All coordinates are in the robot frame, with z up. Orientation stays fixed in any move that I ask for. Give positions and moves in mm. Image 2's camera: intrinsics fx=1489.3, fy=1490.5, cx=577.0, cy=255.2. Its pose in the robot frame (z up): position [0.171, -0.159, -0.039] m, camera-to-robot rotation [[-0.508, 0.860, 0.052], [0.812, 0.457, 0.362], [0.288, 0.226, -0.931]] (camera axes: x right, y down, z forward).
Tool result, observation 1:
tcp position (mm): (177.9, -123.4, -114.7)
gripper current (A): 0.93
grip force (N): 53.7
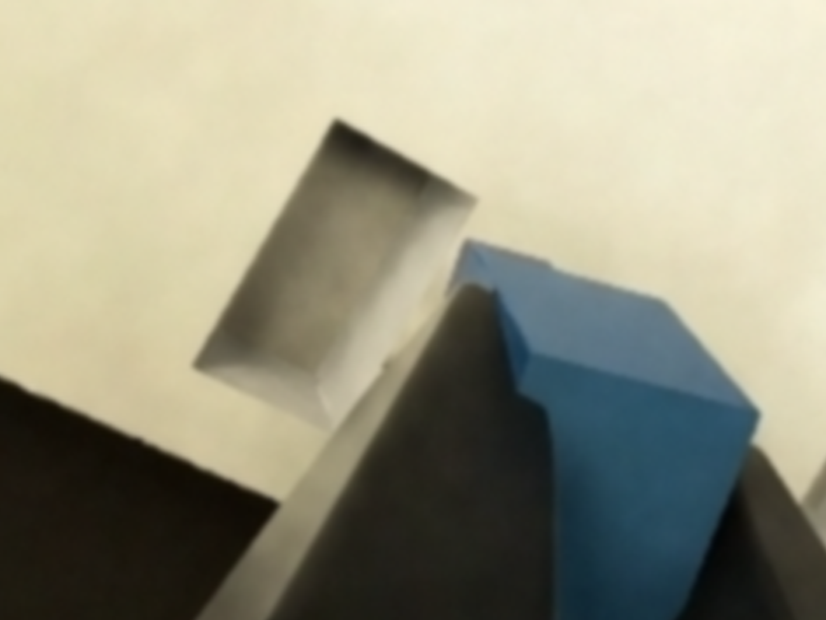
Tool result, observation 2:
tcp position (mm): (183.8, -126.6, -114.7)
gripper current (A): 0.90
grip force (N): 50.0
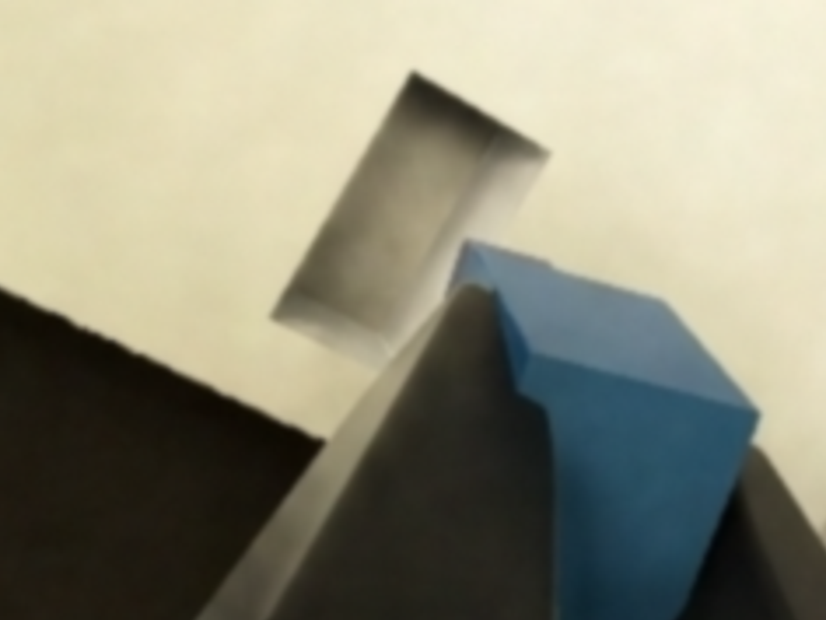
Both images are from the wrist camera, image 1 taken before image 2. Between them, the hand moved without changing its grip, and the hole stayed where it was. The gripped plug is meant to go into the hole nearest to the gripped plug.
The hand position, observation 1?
(177.9, -123.4, -114.7)

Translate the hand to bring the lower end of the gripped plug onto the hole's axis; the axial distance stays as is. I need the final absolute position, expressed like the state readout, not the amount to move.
(180.2, -129.6, -114.7)

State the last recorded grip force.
50.0 N
